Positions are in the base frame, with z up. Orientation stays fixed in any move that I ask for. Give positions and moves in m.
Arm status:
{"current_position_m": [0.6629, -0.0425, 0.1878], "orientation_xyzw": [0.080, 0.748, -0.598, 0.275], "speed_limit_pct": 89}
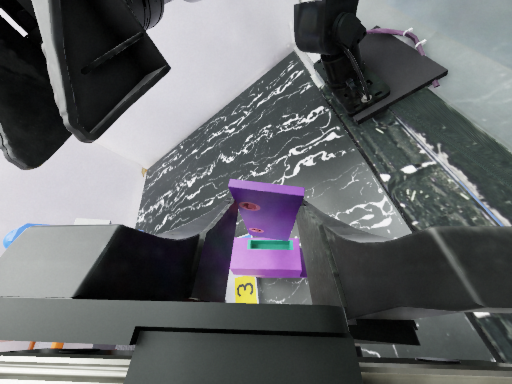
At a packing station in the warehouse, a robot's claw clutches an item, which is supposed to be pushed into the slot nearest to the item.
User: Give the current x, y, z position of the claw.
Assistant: [0.6629, -0.0425, 0.1878]
